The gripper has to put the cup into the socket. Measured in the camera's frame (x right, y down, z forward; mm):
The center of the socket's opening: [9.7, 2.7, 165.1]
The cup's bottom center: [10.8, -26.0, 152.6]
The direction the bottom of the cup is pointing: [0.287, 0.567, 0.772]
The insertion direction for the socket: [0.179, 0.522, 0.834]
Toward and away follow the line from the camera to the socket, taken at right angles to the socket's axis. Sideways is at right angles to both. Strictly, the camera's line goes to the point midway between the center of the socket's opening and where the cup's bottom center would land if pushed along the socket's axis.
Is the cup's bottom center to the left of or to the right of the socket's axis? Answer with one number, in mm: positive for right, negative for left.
+8

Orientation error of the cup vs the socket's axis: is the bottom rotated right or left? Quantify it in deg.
Right, 5.8°

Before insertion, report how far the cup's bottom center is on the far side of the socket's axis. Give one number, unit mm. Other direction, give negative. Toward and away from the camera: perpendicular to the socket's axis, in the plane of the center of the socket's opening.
+17

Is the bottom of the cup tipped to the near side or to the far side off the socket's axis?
Near side
